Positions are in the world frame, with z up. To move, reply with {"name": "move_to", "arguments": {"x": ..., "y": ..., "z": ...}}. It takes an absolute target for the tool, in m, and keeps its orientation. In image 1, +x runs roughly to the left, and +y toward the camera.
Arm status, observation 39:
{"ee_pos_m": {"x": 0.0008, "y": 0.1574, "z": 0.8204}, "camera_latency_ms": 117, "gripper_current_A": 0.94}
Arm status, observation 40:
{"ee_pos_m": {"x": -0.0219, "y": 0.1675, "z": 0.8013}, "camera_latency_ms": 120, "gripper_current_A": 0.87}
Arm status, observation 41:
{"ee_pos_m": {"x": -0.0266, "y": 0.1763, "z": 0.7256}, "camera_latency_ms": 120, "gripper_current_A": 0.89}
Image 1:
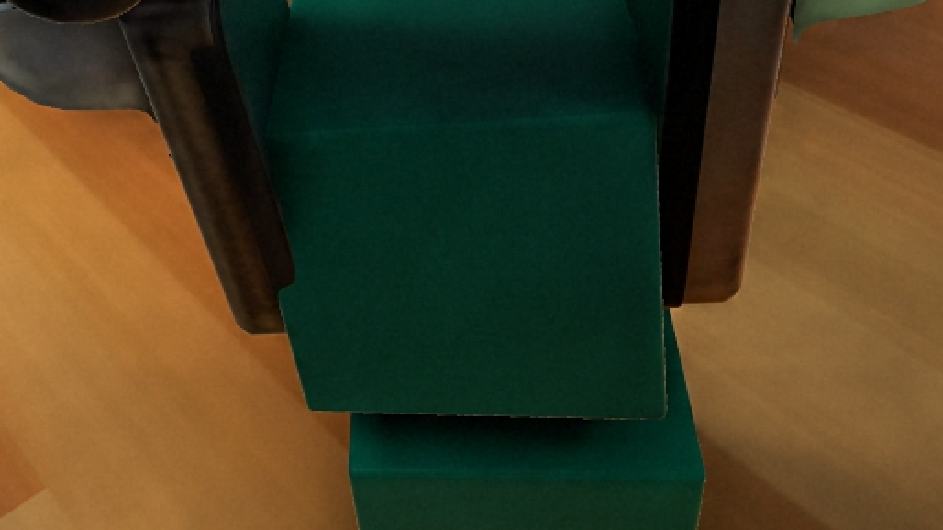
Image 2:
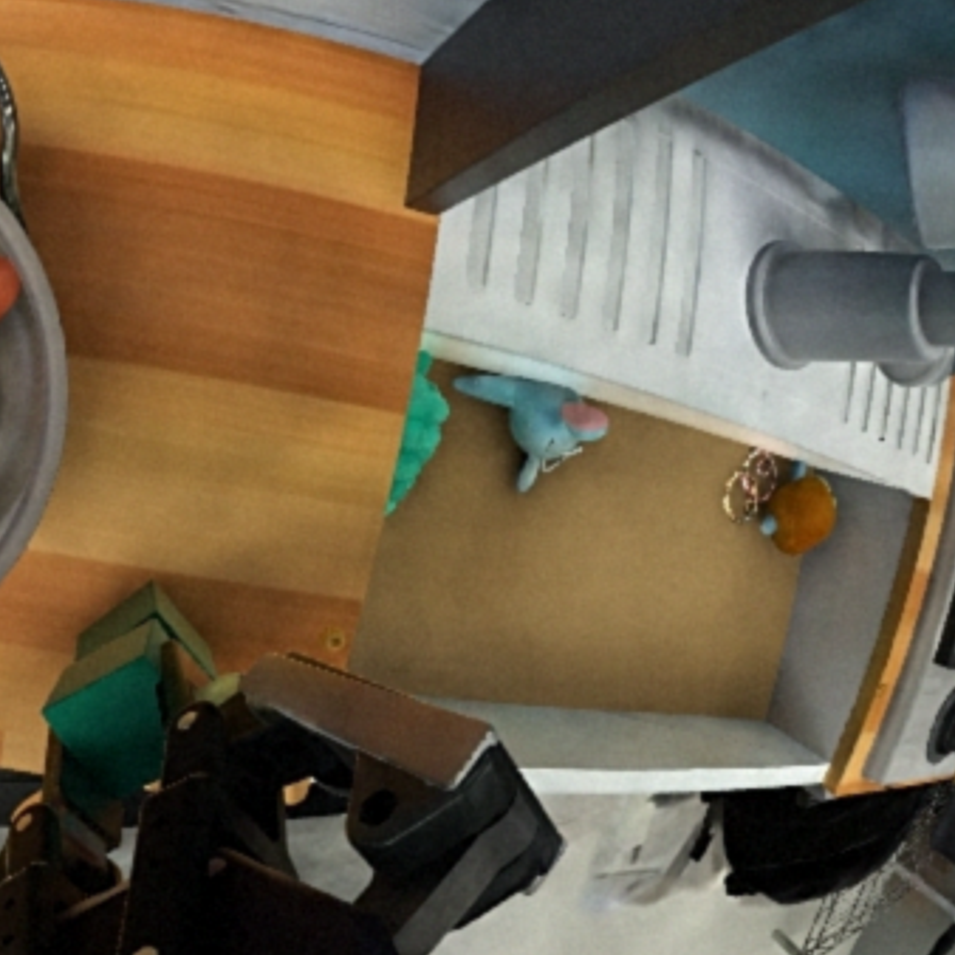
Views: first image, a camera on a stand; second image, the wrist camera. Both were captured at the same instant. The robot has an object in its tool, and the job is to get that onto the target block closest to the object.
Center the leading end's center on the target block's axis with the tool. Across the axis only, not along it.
{"name": "move_to", "arguments": {"x": -0.0283, "y": 0.1782, "z": 0.7256}}
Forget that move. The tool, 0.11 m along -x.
{"name": "move_to", "arguments": {"x": -0.1366, "y": 0.1763, "z": 0.7256}}
